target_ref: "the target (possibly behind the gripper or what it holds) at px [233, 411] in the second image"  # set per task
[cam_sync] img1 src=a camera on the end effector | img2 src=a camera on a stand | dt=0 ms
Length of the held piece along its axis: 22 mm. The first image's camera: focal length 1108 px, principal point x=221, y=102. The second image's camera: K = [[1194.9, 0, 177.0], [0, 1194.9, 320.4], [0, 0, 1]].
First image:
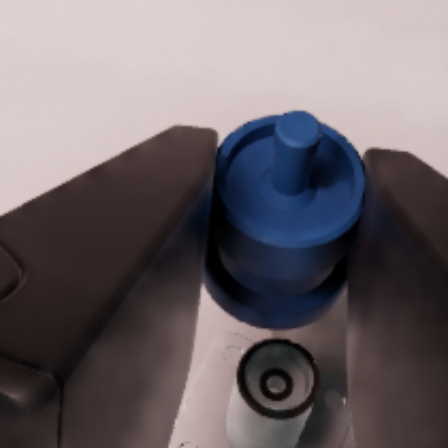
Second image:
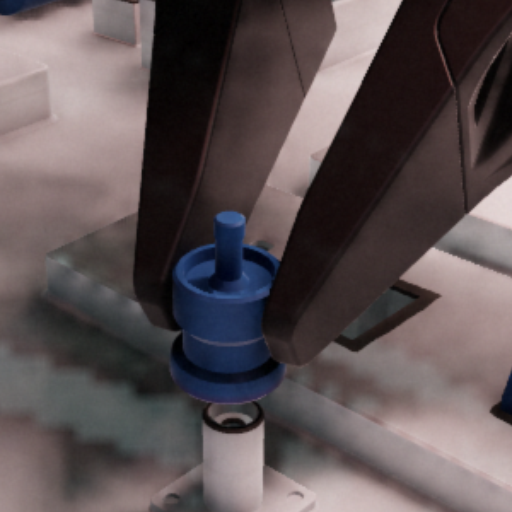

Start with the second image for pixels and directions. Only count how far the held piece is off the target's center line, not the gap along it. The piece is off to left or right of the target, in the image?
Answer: Left
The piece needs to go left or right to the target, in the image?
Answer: Right
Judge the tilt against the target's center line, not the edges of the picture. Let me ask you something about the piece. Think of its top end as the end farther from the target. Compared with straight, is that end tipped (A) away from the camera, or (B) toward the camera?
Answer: B
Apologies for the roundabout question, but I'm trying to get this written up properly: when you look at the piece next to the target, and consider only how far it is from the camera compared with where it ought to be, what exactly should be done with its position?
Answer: Move it farther from the camera
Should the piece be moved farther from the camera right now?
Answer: Yes
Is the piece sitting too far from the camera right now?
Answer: No
